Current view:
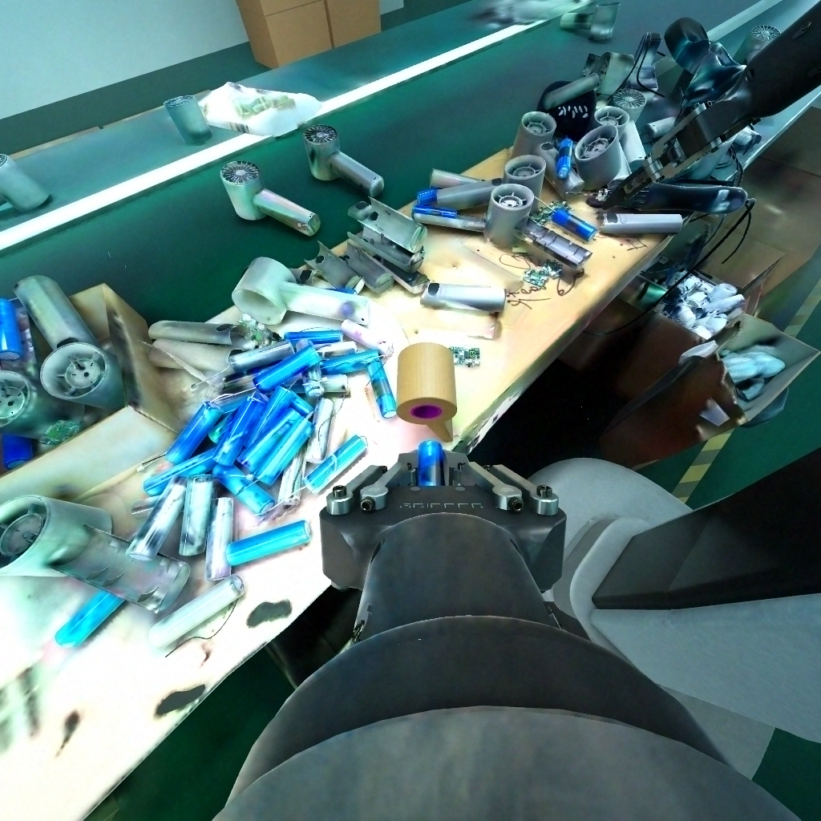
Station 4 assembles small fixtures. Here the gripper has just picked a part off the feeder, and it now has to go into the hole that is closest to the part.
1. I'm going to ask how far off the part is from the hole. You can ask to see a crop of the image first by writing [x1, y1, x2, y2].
[360, 360, 510, 510]
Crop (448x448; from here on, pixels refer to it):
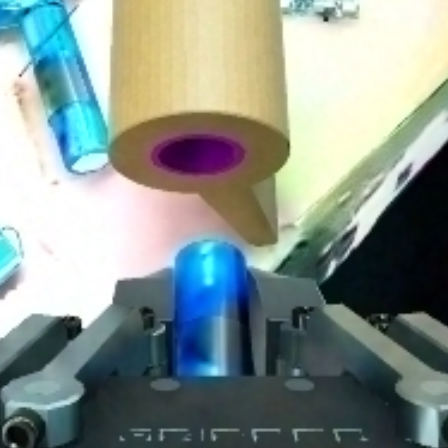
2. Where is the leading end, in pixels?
(209, 259)
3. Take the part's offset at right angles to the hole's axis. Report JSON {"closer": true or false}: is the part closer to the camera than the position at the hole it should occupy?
{"closer": true}
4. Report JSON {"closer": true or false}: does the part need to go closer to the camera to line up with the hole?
{"closer": false}
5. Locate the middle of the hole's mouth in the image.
(198, 156)
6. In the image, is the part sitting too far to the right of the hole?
Yes
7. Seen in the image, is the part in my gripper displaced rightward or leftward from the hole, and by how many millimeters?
Rightward, 2 mm
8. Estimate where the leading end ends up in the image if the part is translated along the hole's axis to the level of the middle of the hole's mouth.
(207, 150)
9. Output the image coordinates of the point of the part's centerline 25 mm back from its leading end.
(212, 348)
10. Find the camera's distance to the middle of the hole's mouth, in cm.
24.7 cm
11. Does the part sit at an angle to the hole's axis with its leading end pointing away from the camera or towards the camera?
away
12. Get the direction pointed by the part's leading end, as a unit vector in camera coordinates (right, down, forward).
[0.02, -0.75, 0.66]
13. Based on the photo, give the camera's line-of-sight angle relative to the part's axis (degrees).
55°
